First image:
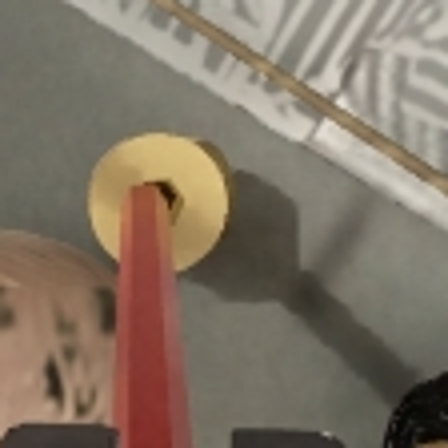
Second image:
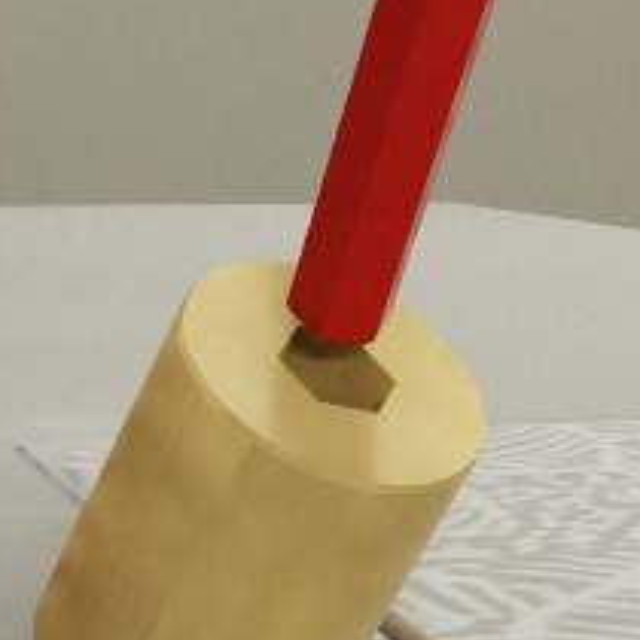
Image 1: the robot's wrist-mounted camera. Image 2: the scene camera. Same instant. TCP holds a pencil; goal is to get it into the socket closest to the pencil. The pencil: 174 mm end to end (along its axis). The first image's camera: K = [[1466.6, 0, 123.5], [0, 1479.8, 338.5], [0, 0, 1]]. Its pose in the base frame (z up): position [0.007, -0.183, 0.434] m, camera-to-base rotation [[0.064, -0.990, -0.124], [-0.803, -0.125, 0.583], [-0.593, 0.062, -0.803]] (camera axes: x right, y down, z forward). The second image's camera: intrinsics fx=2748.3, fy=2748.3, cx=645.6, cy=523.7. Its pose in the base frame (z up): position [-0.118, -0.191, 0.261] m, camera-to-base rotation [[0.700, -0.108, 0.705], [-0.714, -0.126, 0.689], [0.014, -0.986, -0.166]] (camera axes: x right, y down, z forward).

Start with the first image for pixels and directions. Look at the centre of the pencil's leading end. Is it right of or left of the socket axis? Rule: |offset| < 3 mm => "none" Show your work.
Leading end at (144, 203), socket at (158, 204)
Gap along the axis ≈ 2.7 mm
Pushed straight in, it lands at (143, 202)
Its miss has a component of 15.0 px left
Scale that way ≈ 6.21 px/mm
Offset = 15.0 / 6.21 = 2.4 mm
Answer: none
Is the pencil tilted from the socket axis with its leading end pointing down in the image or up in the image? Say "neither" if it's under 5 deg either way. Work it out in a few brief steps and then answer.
Leading end at (144, 203)
50 mm back along its center line: (146, 287)
If it were straight, that would be at (161, 217)
The difference has a component of 70.8 px down in the image
At about 8.01 px/mm, that's 70.8 / 8.01 = 8.8 mm
Its rear end leans asin(8.8 / 50) = 10° that way, so its leading end points up in the image
Answer: Up
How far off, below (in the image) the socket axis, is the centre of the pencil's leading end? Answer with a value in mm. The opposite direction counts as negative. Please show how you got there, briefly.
Leading end at (144, 203), socket at (158, 204)
Gap along the axis ≈ 2.7 mm
Pushed straight in, it lands at (143, 202)
Its miss has a component of 1.7 px up in the image
Scale that way ≈ 6.29 px/mm
Offset = 1.7 / 6.29 = 0.3 mm
Answer: -0.3
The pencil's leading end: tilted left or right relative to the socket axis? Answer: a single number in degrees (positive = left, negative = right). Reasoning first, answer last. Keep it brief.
Leading end at (144, 203)
50 mm back along its center line: (146, 287)
If it were straight, that would be at (161, 217)
The difference has a component of 14.5 px left
At about 7.94 px/mm, that's 14.5 / 7.94 = 1.8 mm
Its rear end leans asin(1.8 / 50) = 2° that way, so its leading end points right
Answer: -2
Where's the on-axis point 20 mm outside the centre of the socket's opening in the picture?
(165, 209)
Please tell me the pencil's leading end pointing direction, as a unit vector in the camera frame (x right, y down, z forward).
[0.01, -0.30, 0.95]
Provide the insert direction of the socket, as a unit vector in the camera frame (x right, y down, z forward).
[-0.03, -0.13, 0.99]
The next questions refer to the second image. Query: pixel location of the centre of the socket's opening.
(337, 369)
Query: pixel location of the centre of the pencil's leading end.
(336, 315)
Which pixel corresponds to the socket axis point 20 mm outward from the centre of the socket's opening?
(460, 140)
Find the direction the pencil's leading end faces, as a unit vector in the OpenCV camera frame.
[-0.31, 0.68, 0.66]
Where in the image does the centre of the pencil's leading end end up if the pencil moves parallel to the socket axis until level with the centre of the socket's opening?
(320, 345)
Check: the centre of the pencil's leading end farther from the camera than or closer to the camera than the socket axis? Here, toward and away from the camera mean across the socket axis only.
Farther
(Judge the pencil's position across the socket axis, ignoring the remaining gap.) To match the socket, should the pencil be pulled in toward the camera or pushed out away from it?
Pulled in
